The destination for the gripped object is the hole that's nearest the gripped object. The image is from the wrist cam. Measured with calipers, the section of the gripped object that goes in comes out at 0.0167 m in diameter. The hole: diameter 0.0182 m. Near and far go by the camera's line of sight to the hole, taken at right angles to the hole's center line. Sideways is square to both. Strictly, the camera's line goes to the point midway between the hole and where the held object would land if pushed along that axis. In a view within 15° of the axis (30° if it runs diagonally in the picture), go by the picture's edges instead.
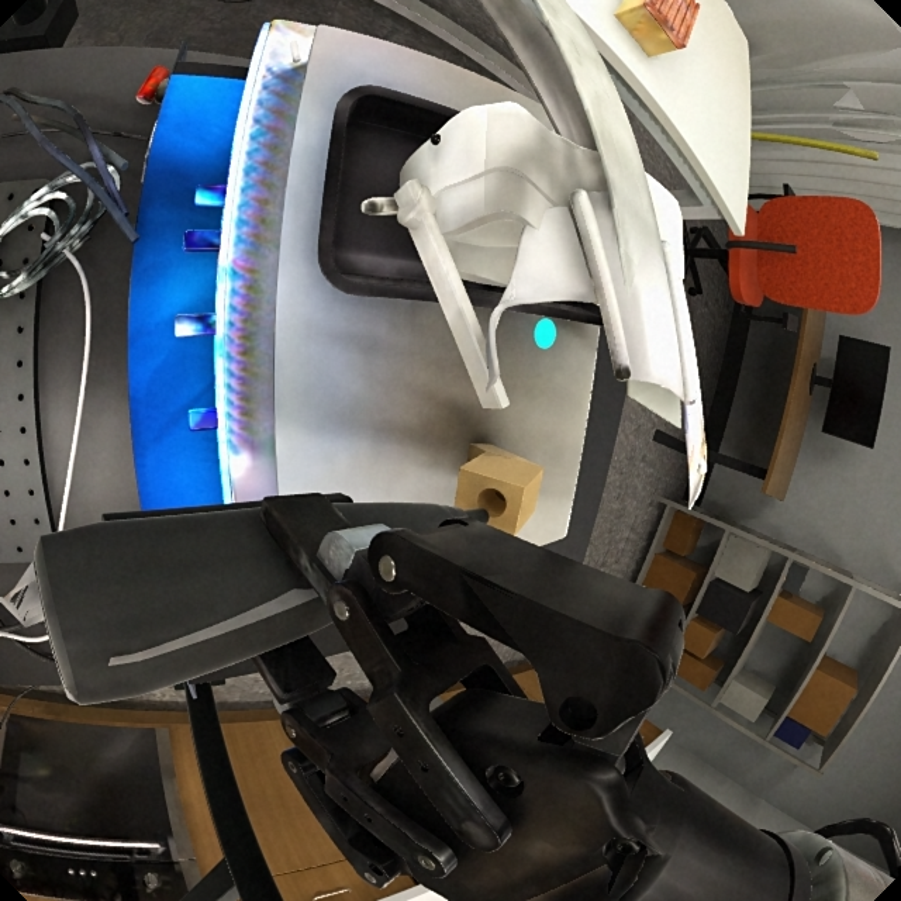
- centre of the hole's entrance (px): (491, 502)
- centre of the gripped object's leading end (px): (481, 516)
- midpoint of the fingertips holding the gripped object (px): (268, 560)
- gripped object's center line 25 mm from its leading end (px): (459, 524)
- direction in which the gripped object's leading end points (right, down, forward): [0.53, -0.02, 0.85]
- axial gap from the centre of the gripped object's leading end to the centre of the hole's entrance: 6.9 mm
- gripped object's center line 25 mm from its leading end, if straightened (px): (463, 533)
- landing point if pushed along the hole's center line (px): (486, 512)

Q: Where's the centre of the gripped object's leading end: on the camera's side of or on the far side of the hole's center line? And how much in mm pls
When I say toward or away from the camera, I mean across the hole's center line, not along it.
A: 7.3 mm to the far side

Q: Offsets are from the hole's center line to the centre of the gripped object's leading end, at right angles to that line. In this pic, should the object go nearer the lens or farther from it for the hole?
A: Nearer

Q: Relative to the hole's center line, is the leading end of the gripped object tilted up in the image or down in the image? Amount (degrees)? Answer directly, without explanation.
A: 12 degrees down
